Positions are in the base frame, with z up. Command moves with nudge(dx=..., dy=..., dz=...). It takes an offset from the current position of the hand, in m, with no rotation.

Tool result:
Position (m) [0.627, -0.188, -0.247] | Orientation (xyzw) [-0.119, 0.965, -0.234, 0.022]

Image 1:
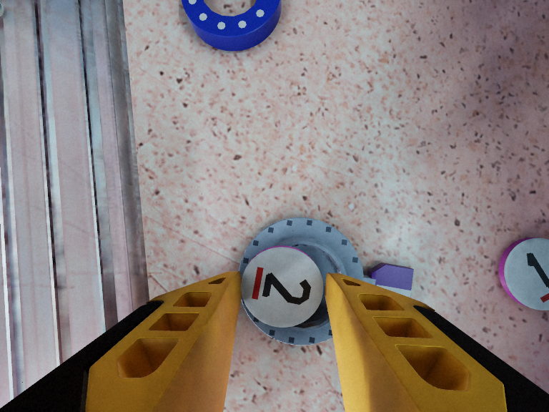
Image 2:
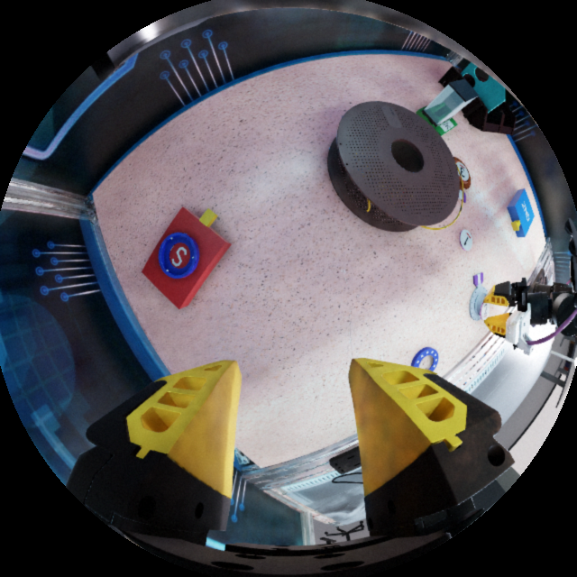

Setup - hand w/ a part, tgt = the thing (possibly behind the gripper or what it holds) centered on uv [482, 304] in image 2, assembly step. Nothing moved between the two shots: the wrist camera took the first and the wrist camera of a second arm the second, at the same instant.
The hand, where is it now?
[0.627, -0.188, -0.247]

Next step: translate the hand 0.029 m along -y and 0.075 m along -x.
nudge(dx=-0.075, dy=-0.029, dz=0.000)
